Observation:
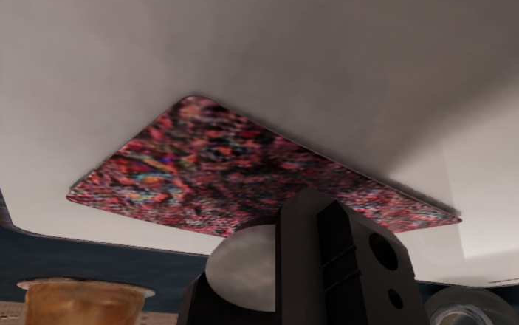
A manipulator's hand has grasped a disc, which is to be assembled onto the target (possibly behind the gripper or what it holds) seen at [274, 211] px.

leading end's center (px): (274, 242)
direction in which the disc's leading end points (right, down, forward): [0.00, -0.65, 0.76]
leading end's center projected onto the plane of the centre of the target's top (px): (275, 205)

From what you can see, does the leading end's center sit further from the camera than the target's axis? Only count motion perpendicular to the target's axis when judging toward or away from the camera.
no

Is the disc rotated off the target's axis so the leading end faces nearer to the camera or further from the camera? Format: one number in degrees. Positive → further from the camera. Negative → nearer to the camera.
22

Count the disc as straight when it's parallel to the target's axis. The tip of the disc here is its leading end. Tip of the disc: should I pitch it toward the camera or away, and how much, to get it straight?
Toward, 22°
